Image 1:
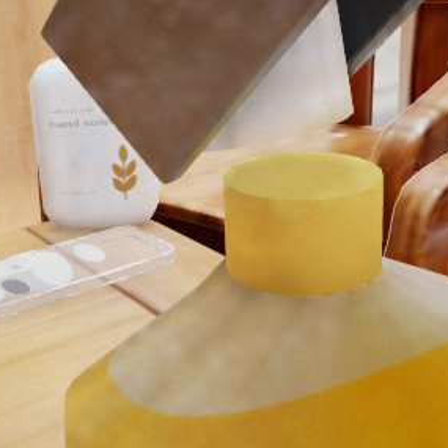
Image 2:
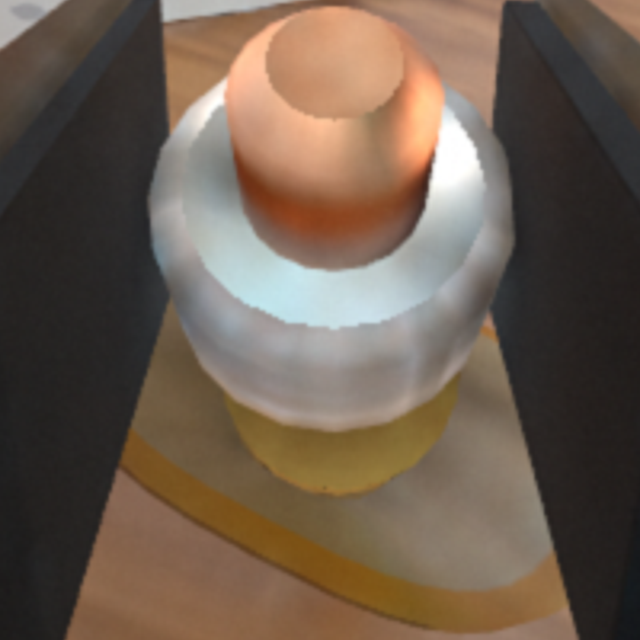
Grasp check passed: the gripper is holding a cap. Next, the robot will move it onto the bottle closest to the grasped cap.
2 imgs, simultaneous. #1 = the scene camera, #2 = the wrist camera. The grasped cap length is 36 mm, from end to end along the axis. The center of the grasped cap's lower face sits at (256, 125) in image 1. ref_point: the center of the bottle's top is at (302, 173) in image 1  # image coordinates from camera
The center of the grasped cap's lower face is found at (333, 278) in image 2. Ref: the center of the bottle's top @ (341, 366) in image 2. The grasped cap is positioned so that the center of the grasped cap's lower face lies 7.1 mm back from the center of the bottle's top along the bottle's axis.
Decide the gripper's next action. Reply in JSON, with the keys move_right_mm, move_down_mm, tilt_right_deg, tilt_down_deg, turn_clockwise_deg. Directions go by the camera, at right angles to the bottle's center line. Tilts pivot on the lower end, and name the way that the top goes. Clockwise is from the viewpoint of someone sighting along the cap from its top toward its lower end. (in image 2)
{"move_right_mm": 1.1, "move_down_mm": 7.6, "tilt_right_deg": 1, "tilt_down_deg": 9, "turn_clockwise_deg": 0}
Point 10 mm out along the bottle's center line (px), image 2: (344, 349)
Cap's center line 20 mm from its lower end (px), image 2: (334, 179)
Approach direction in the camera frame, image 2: [-0.05, 0.30, 0.95]
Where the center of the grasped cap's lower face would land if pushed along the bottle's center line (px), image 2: (332, 294)
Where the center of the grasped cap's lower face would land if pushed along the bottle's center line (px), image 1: (257, 168)
